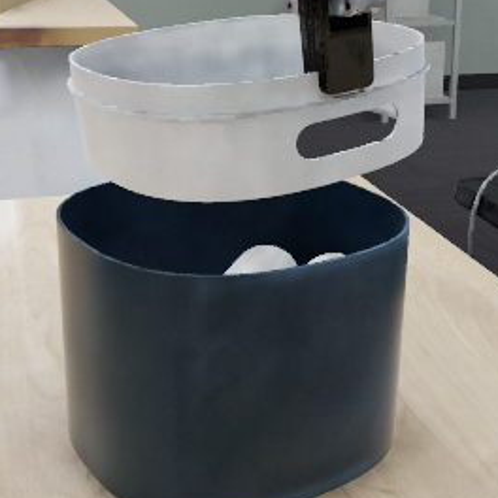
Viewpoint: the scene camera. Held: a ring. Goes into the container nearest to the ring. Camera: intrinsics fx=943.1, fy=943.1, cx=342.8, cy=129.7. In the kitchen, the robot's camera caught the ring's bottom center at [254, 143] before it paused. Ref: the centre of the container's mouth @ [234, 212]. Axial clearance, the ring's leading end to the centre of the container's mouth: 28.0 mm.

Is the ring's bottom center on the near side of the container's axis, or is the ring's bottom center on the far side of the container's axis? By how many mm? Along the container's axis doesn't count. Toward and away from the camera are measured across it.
Hard to tell from this view: probably between 3 mm to the near side and 7 mm to the far side. A closer look or another angle would help.
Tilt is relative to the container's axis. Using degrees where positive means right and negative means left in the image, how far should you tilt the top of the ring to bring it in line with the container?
5°
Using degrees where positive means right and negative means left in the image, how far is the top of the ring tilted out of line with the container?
-5°
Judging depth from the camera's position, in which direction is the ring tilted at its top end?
Toward the camera's position
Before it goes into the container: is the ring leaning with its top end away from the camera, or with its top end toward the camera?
toward
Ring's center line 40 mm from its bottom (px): [246, 46]
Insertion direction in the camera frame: [-0.03, 0.97, 0.23]
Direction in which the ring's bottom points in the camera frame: [0.05, 0.96, 0.28]
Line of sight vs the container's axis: 72 deg
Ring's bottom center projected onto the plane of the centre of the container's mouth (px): [254, 208]
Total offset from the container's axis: 9 mm
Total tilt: 5 deg
